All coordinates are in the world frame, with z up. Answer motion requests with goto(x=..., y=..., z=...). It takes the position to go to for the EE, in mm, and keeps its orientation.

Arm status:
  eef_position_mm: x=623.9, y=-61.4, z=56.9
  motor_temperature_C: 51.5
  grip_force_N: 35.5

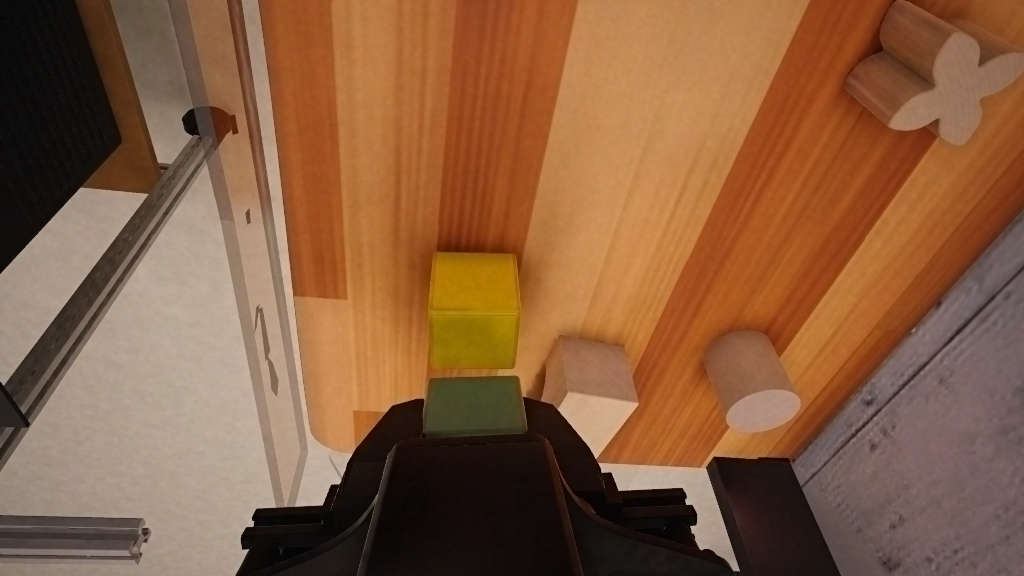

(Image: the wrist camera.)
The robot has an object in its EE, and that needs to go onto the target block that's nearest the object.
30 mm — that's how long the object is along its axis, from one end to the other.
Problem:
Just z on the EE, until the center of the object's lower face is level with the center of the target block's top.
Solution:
goto(x=623.9, y=-61.4, z=38.8)
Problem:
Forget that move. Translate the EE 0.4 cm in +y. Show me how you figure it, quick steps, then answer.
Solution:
Now at x=623.9, y=-61.4, z=56.9
Move by x=0.0, y=4.0, z=0.0
x: 623.9 + 0.0 = 623.9
y: -61.4 + 4.0 = -57.4
z: 56.9 + 0.0 = 56.9
Final answer: goto(x=623.9, y=-57.4, z=56.9)
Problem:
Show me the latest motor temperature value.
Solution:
51.5 C
